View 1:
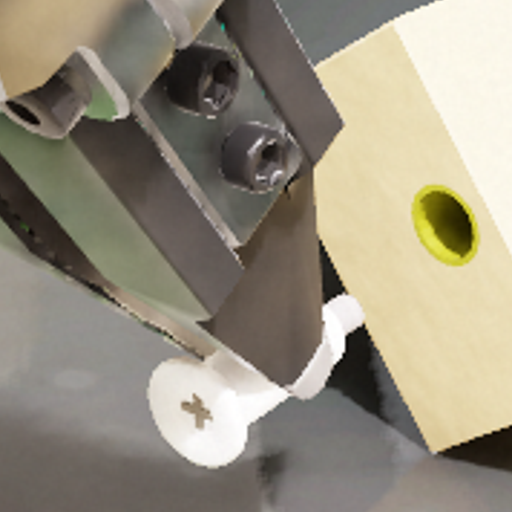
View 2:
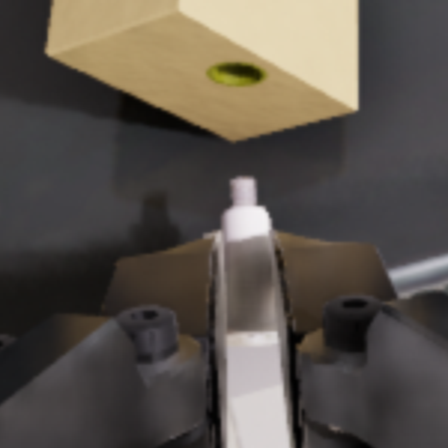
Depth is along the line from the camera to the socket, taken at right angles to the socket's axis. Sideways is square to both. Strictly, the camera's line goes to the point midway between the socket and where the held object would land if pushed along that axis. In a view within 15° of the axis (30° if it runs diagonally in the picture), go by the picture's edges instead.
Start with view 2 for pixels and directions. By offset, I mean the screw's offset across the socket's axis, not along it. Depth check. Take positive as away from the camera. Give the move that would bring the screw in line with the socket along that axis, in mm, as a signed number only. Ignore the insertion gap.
-2.4
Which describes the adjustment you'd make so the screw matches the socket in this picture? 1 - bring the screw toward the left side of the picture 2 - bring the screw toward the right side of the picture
1
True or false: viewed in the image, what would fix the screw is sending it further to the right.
False
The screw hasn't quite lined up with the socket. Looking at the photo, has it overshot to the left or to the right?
It has overshot to the right.
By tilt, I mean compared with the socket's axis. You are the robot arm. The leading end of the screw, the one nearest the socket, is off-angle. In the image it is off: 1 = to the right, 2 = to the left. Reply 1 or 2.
2
